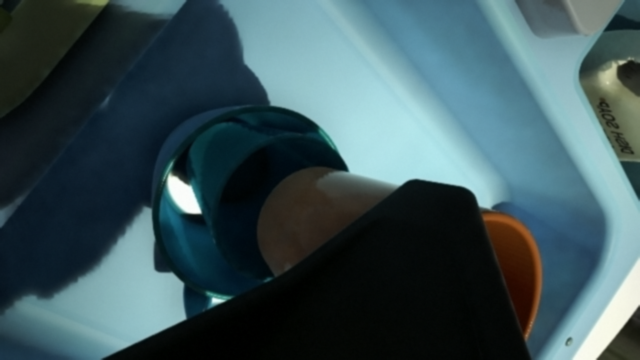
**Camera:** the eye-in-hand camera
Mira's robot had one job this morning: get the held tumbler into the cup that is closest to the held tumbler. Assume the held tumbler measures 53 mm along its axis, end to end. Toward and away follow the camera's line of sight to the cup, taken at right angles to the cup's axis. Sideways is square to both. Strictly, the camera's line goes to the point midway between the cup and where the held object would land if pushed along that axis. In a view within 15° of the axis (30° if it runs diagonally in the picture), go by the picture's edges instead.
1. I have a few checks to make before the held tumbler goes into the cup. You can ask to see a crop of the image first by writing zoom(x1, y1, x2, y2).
zoom(170, 80, 450, 360)
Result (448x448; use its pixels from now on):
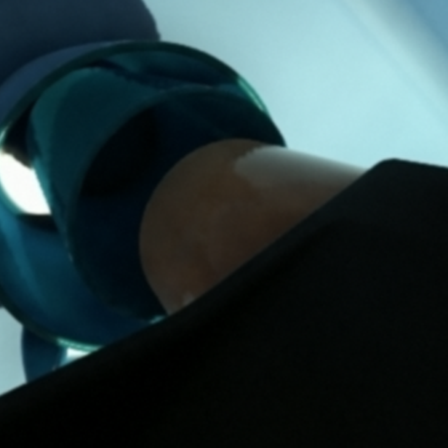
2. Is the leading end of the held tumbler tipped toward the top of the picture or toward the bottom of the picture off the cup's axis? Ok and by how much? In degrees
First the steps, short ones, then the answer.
Leading end at (223, 227)
10 mm back along its center line: (254, 249)
If it were straight, that would be at (253, 250)
The difference has a component of 1.6 px toward the top of the picture
At about 6.62 px/mm, that's 1.6 / 6.62 = 0.2 mm
Its rear end leans asin(0.2 / 10) = 1° that way, so its leading end points toward the bottom of the picture
Final answer: Down, 1°
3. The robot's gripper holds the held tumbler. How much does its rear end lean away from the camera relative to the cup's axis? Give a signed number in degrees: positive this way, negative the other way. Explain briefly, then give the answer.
If it were straight, the held tumbler would be seen about 35° from end-on
It's seen about 36° from end-on
Its rear end leans 36 - 35 = 1° further from the camera, so its leading end points nearer to the camera
Final answer: 1
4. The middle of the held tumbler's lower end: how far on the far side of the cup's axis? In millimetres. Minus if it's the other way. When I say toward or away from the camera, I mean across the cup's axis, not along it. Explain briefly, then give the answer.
Leading end at (223, 227), cup at (190, 210)
Gap along the axis ≈ 3.9 mm
Pushed straight in, it lands at (212, 219)
Its miss has a component of 23.2 px further from the camera
Scale that way ≈ 5.05 px/mm
Offset = 23.2 / 5.05 = 4.6 mm
Final answer: 4.6
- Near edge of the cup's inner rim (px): (105, 143)
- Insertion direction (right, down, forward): [-0.47, -0.27, 0.84]
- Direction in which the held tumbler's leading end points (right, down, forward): [-0.50, -0.26, 0.83]
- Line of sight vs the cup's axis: 32°
